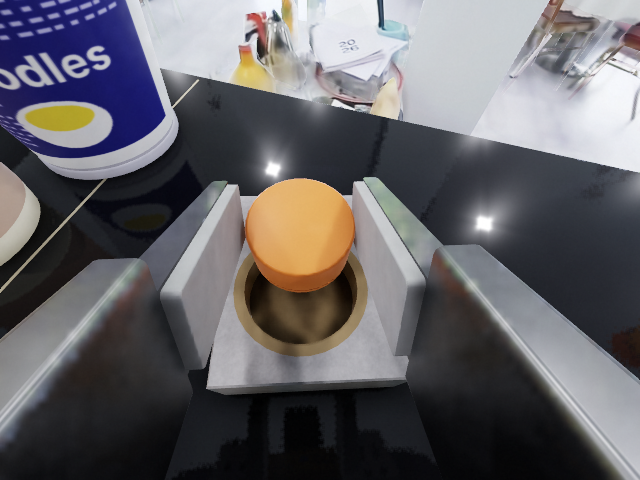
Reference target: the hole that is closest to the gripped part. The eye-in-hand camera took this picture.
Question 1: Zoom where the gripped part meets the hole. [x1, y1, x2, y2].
[170, 70, 470, 370]
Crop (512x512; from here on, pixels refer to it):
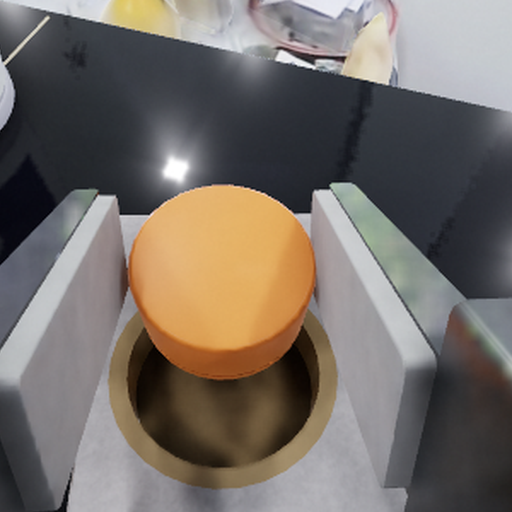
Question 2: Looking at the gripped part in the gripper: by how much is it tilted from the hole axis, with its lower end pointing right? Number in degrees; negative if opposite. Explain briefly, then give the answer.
Lower end at (224, 300)
10 mm back along its center line: (223, 279)
If it were straight, that would be at (224, 272)
The difference has a component of 0.5 px left
At about 5.48 px/mm, that's 0.5 / 5.48 = 0.1 mm
Its rear end leans asin(0.1 / 10) = 1° that way, so its lower end points right
So: +1
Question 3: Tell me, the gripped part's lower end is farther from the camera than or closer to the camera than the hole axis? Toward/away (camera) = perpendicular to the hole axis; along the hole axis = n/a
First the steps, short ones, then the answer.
Lower end at (224, 300), hole at (224, 368)
Gap along the axis ≈ 4.6 mm
Pushed straight in, it lands at (224, 311)
Its miss has a component of 56.7 px farther from the camera
Scale that way ≈ 4.47 px/mm
Offset = 56.7 / 4.47 = 12.7 mm
So: Farther
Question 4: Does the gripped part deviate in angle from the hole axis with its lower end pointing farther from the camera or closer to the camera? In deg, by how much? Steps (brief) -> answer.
Lower end at (224, 300)
10 mm back along its center line: (223, 279)
If it were straight, that would be at (224, 272)
The difference has a component of 6.5 px closer to the camera
At about 4.57 px/mm, that's 6.5 / 4.57 = 1.4 mm
Its rear end leans asin(1.4 / 10) = 8° that way, so its lower end points farther from the camera
So: 8° farther
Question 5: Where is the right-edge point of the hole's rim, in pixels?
(319, 366)
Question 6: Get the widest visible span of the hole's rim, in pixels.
193
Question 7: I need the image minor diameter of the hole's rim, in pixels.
179
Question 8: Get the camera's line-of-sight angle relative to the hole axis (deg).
23
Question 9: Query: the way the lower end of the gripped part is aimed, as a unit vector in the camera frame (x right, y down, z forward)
[-0.05, 0.40, 0.92]
